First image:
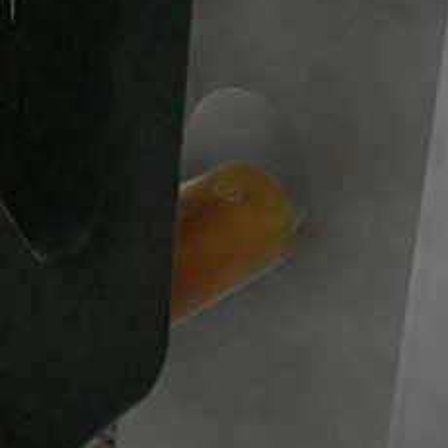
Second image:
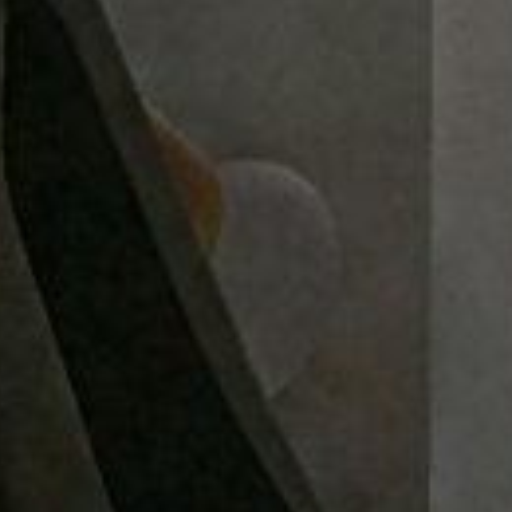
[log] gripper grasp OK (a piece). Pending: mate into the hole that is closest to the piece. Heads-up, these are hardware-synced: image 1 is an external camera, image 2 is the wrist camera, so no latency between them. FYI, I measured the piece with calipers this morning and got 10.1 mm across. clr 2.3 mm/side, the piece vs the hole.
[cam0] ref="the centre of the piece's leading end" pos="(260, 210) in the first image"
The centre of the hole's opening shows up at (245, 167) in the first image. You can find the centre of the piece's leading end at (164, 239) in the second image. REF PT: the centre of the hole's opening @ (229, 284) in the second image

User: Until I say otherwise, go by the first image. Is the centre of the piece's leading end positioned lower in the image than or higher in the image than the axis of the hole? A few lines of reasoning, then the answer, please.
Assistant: Leading end at (260, 210), hole at (245, 167)
Gap along the axis ≈ 1.9 mm
Pushed straight in, it lands at (273, 204)
Its miss has a component of 44.8 px toward the bottom of the picture
Scale that way ≈ 11.21 px/mm
Offset = 44.8 / 11.21 = 4.0 mm
Final answer: lower

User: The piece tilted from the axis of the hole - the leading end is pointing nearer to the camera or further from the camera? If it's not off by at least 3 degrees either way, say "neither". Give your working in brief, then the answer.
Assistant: Leading end at (260, 210)
10 mm back along its center line: (185, 249)
If it were straight, that would be at (184, 243)
The difference has a component of 1.4 px further from the camera
At about 8.18 px/mm, that's 1.4 / 8.18 = 0.2 mm
Its tail end leans asin(0.2 / 10) = 1° that way, so its leading end points nearer to the camera
Final answer: neither

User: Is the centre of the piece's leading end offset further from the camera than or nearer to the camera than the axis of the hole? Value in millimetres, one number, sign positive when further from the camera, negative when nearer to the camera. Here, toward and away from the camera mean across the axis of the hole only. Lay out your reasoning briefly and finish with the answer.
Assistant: The first image: leading end at (260, 210), hole at (245, 167)
The second image: leading end at (164, 239), hole at (229, 284)
Let g be the gap along the axis, d the offset away from the first image's camera, and s the offset downward in the first image
s ≈ 4.0 mm
In the first image it looks 0.2 mm out along the axis: 0.69 g + 0.72 d - 0.01 s = 0.2
In the second image it looks 0.3 mm across the axis (down is positive): -0.96 d - 0.27 s = 0.3
Solving: g = 1.8 mm, d = -1.4 mm
Final answer: -1.4

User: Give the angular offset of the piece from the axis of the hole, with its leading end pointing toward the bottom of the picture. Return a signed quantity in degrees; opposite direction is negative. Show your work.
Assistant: Leading end at (260, 210)
10 mm back along its center line: (185, 249)
If it were straight, that would be at (184, 243)
The difference has a component of 6.4 px toward the bottom of the picture
At about 11.89 px/mm, that's 6.4 / 11.89 = 0.5 mm
Its tail end leans asin(0.5 / 10) = 3° that way, so its leading end points toward the top of the picture
Final answer: -3

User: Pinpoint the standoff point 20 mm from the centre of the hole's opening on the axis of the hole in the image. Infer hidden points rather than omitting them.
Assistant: (87, 231)

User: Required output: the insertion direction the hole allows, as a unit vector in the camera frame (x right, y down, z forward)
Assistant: [0.62, -0.26, 0.74]

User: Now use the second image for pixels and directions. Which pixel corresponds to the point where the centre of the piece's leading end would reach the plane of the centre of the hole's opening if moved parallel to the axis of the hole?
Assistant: (180, 251)

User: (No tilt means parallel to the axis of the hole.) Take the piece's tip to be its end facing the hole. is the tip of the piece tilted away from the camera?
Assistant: no

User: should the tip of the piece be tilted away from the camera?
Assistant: yes
